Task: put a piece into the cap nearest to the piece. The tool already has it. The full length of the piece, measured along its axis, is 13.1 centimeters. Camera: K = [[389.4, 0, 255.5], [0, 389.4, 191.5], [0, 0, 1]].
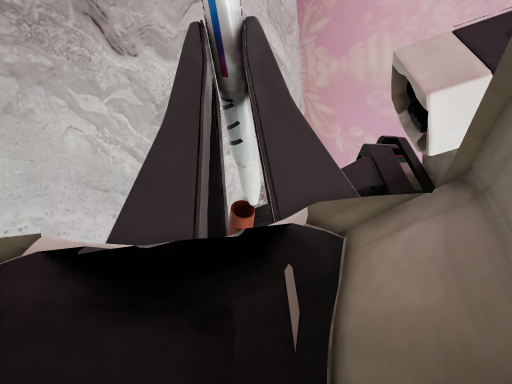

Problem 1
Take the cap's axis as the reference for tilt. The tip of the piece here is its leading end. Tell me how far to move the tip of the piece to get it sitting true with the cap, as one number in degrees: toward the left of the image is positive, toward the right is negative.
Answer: 13.0°

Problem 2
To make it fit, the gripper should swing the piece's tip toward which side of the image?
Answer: Left

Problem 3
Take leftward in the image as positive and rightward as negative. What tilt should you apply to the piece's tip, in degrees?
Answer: 13.0°

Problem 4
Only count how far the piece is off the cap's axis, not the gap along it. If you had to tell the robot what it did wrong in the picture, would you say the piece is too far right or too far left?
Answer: I'd say it's too far right.

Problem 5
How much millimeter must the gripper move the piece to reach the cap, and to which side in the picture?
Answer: 4.4 mm to the left

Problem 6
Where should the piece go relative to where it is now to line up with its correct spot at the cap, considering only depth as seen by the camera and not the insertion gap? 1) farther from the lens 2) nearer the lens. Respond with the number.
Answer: 1

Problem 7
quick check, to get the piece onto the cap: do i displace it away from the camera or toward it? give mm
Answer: away from the camera, 1.2 mm

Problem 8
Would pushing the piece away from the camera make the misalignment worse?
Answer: No

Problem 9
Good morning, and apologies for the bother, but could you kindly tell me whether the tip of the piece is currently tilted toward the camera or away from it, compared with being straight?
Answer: Away

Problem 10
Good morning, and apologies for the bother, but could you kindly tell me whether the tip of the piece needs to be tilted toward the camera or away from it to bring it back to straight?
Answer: Toward

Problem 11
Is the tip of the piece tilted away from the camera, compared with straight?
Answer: Yes
